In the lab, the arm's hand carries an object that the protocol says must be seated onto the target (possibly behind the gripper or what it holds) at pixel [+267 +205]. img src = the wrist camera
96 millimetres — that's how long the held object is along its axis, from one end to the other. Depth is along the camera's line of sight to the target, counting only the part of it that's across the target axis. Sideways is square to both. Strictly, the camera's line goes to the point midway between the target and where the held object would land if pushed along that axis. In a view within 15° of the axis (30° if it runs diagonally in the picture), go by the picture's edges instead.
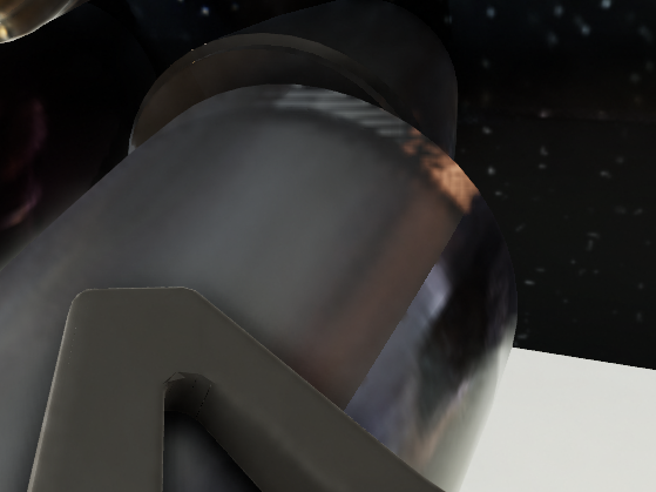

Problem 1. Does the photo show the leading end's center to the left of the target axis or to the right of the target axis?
Right
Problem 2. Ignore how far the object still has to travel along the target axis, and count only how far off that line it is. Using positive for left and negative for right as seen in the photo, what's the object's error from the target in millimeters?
-16 mm
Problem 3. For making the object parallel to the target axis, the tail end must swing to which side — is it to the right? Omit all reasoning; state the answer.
Yes
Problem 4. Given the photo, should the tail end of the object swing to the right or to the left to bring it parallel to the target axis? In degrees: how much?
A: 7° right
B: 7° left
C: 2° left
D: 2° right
D
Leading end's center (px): (299, 283)
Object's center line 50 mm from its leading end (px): (187, 441)
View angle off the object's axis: 37°
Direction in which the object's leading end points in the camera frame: [0.43, -0.39, 0.82]
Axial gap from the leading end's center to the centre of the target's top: 26 mm
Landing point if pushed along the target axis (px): (333, 227)
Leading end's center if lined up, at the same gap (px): (225, 256)
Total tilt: 2°
